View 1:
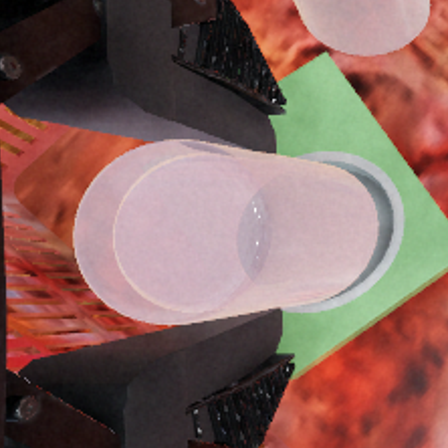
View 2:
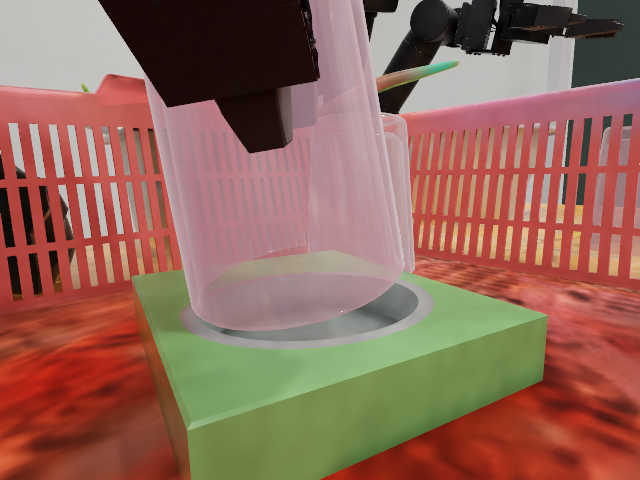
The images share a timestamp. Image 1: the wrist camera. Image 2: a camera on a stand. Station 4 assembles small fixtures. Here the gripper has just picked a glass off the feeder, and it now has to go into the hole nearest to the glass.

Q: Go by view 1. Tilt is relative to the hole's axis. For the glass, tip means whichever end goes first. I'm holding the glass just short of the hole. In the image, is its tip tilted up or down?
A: Up

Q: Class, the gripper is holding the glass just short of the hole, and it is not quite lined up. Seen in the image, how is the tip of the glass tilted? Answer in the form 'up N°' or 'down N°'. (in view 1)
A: up 10°

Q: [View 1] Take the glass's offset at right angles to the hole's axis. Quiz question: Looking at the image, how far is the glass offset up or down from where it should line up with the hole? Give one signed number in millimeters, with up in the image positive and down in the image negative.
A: -3 mm

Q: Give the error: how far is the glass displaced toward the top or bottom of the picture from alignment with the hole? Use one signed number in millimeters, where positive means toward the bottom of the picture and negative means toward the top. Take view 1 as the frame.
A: +3 mm

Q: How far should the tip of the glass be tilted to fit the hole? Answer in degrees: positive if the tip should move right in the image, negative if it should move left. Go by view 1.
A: -6°

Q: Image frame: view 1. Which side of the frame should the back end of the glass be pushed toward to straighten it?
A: Right

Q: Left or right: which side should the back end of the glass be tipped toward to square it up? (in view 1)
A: Right

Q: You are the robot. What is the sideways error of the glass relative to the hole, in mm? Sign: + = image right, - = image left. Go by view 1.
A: -2 mm

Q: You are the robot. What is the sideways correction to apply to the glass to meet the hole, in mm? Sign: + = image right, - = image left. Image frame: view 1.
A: +2 mm

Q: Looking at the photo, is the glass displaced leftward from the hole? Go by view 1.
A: Yes
